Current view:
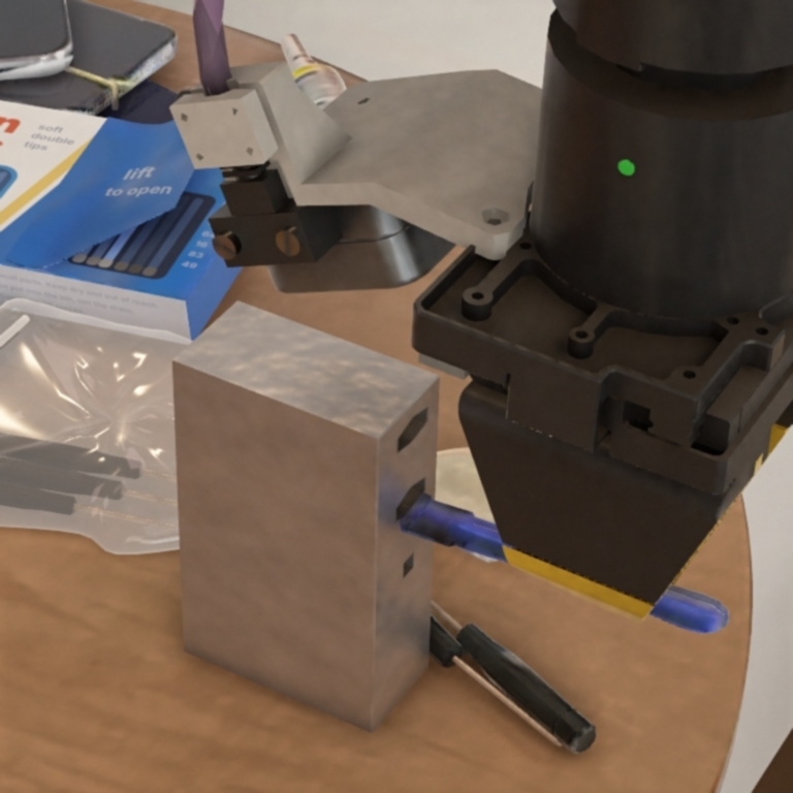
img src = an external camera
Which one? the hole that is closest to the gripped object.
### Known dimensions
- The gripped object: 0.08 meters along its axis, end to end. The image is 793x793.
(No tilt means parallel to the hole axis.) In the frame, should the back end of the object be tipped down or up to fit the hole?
down

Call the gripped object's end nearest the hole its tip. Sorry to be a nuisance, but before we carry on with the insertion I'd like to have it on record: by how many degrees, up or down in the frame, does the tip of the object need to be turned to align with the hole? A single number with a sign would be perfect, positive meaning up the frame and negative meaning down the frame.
+2°

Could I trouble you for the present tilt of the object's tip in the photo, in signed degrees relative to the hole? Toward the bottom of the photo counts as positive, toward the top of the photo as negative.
+2°

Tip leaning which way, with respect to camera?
Away from the camera.

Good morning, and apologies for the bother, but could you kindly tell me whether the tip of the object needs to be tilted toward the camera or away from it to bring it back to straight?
Toward

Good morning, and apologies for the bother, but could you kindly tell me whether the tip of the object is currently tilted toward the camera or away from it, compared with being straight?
Away

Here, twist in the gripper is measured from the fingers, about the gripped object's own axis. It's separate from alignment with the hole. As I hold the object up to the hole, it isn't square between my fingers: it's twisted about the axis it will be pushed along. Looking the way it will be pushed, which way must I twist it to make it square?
Clockwise

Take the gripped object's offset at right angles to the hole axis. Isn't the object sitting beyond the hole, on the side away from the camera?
Yes

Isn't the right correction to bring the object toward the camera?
Yes

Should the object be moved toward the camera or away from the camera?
toward the camera

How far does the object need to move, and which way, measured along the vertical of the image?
2.7 mm toward the top

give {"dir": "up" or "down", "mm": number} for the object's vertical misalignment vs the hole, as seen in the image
{"dir": "down", "mm": 2.7}

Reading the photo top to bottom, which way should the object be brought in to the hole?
Toward the top
